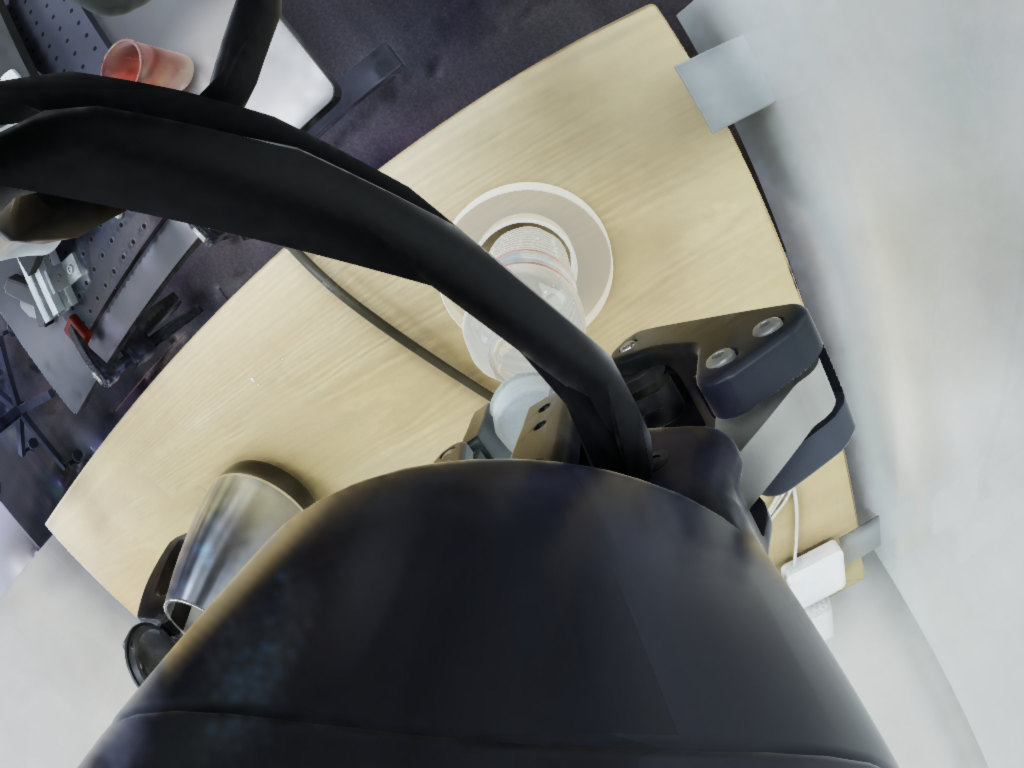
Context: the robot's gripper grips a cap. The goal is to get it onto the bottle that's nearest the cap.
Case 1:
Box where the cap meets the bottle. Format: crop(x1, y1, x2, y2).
crop(450, 310, 620, 480)
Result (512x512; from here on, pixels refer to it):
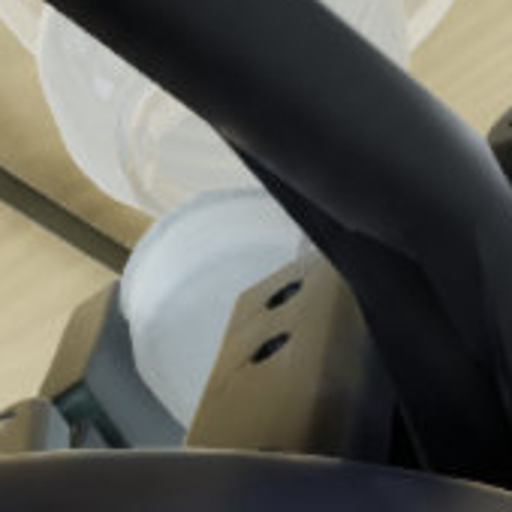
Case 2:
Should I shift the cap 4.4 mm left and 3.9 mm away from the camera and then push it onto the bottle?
Not yet. Swing the cap's tail end 7° left, pivoting on its leading end. Then make that move, and slide it straight on.
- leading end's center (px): (244, 297)
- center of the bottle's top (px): (215, 169)
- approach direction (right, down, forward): [0.04, -0.45, 0.89]
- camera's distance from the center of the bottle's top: 21.3 cm
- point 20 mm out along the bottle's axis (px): (211, 234)
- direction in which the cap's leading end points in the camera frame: [-0.08, -0.43, 0.90]
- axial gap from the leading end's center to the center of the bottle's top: 42.9 mm
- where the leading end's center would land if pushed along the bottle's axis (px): (247, 145)
